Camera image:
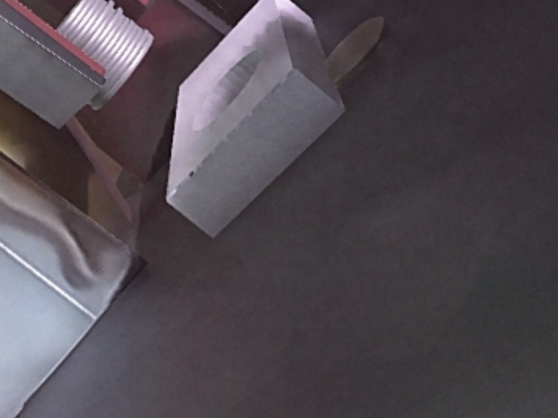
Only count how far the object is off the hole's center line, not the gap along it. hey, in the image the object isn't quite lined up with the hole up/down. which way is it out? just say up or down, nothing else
down
